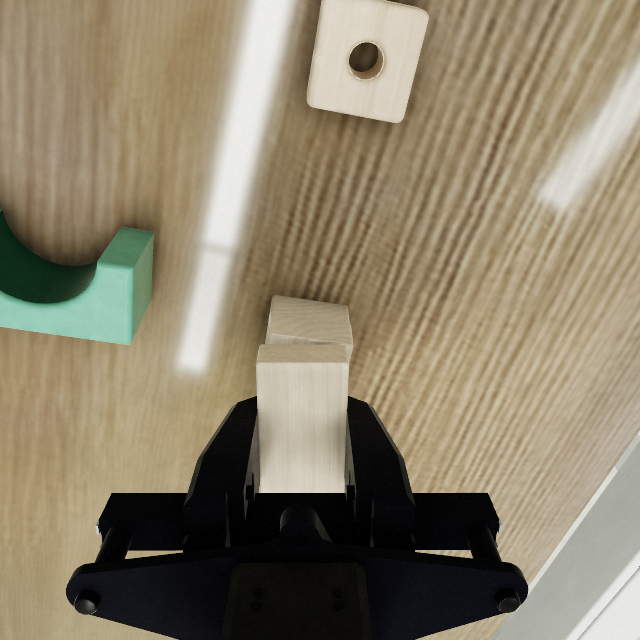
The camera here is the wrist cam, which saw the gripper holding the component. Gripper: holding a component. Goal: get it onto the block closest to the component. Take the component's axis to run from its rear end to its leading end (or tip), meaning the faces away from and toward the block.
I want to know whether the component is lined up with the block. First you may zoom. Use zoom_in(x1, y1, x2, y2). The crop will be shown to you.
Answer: zoom_in(170, 260, 470, 560)
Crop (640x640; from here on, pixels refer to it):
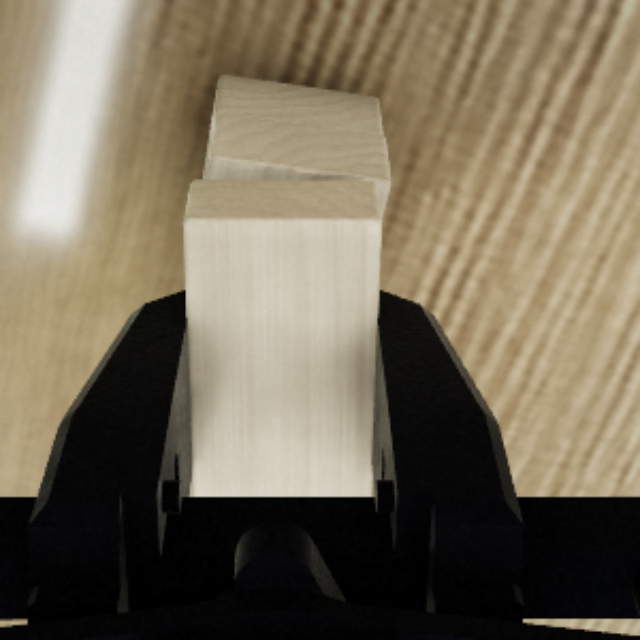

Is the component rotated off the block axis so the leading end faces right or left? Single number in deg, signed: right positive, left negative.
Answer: 1

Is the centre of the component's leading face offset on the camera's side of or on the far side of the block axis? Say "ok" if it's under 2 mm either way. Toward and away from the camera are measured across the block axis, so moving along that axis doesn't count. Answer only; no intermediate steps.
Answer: ok

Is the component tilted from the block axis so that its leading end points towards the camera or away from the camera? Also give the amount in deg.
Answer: away, 10°

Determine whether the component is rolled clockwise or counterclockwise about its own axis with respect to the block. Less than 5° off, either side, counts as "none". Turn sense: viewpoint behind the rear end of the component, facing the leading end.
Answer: counterclockwise

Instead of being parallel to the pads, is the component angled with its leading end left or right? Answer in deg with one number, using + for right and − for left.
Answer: 0

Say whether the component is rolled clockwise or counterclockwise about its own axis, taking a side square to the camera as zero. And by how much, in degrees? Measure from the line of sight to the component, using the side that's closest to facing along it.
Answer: counterclockwise, 1°
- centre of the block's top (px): (273,315)
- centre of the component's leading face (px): (283,342)
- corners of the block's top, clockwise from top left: (209,156), (395,181), (327,449), (166,432)
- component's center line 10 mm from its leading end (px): (282,379)
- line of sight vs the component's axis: 33°
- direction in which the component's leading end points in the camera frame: [-0.01, -0.39, 0.92]
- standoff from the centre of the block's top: 6.3 mm
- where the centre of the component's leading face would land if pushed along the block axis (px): (283,316)
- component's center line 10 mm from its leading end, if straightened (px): (283,388)
